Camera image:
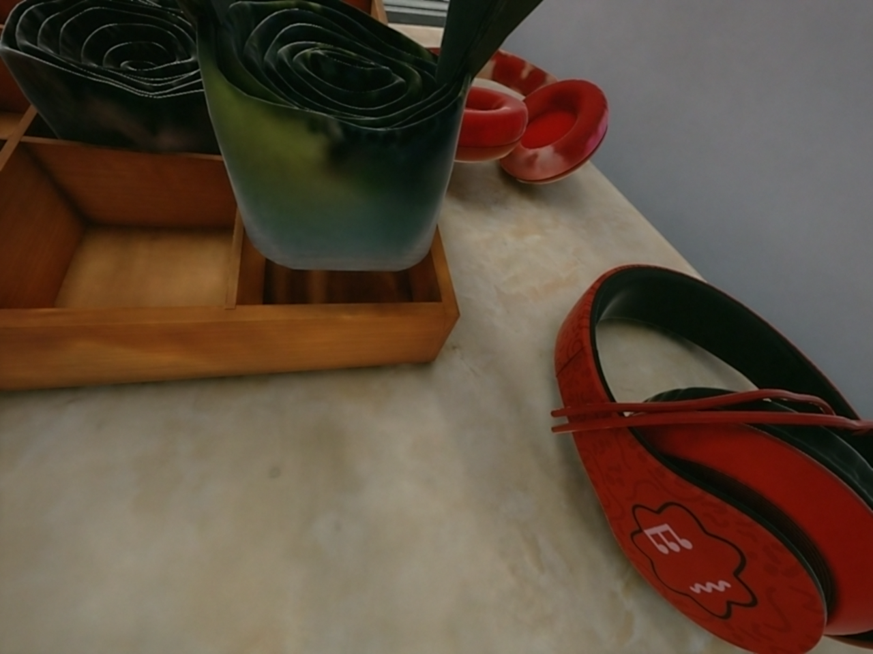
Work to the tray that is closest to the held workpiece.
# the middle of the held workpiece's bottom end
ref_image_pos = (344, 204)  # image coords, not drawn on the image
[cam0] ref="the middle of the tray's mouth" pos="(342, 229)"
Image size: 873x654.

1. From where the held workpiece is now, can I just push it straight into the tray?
Not yet. Shift the held workpiece 11.3 mm towards the camera. Then slide it straight in.
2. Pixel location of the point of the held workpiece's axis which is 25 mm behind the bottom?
(346, 155)
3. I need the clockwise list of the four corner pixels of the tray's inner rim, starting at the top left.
(250, 163), (415, 178), (443, 302), (234, 305)
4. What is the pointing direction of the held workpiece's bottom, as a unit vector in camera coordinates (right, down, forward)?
[-0.25, 0.50, 0.83]
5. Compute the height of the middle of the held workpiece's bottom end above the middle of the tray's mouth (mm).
4.4
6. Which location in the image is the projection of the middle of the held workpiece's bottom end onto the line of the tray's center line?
(342, 222)
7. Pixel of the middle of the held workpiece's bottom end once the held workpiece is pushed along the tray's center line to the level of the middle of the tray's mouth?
(344, 212)
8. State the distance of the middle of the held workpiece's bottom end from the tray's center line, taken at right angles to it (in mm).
11.3
